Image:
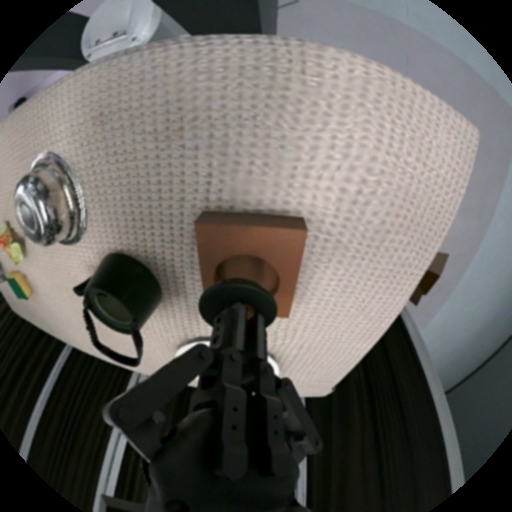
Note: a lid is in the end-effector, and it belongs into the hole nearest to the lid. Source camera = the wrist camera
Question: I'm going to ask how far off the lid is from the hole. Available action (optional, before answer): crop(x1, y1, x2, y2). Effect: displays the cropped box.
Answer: crop(180, 220, 310, 350)
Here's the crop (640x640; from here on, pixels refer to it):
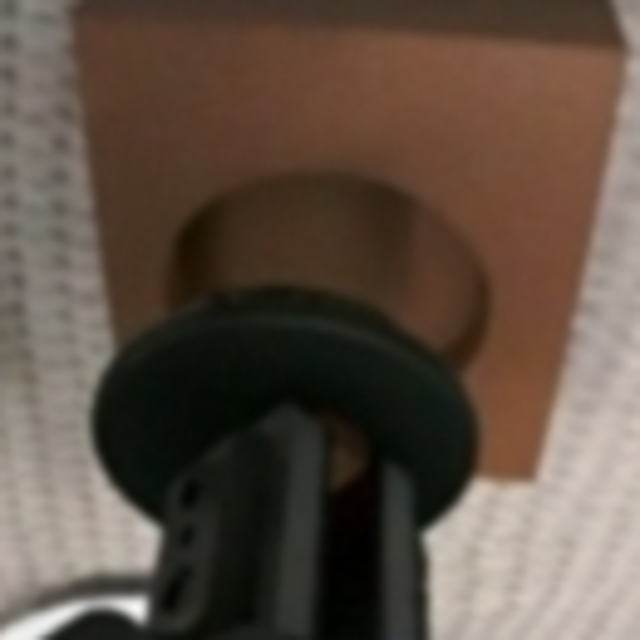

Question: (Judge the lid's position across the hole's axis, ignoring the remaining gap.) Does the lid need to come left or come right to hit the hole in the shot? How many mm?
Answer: Right, 4 mm

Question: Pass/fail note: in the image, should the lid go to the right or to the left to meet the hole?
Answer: To the right

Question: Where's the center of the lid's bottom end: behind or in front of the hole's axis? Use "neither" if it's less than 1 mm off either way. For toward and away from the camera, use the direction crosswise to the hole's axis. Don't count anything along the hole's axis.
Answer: In front

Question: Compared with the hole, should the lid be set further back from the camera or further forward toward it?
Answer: Further back

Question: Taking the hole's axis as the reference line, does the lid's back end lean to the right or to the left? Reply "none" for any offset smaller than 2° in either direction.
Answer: Right
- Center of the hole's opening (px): (325, 307)
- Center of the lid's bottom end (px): (288, 398)
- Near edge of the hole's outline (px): (348, 173)
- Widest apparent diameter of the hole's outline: 330 px
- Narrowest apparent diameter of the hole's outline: 244 px
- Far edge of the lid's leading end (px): (274, 489)
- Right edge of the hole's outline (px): (487, 332)
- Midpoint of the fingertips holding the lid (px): (303, 504)
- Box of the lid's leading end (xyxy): [138, 284, 439, 490]
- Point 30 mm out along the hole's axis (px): (307, 430)
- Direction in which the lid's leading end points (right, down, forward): [0.00, -0.57, 0.82]
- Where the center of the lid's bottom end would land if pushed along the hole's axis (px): (308, 280)
